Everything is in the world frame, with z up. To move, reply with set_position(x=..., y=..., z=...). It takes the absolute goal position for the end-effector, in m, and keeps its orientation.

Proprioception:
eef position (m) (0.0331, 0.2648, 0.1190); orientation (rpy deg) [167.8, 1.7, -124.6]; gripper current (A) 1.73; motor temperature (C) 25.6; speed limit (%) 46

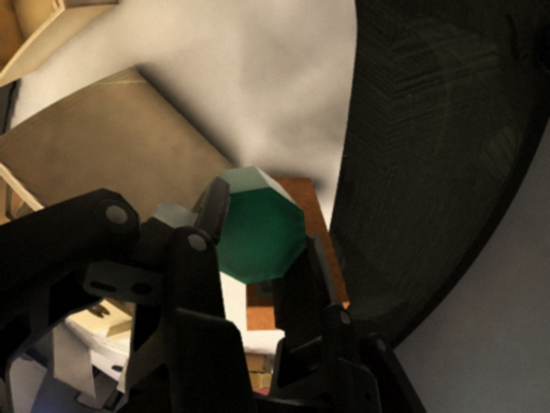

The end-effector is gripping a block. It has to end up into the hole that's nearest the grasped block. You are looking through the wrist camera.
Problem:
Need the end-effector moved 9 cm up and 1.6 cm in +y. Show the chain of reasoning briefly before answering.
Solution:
Now at (0.0331, 0.2648, 0.1190)
Move by (0.0000, 0.0160, 0.0900)
x: 0.0331 + 0.0000 = 0.0331
y: 0.2648 + 0.0160 = 0.2808
z: 0.1190 + 0.0900 = 0.2090
=> set_position(x=0.0331, y=0.2808, z=0.2090)
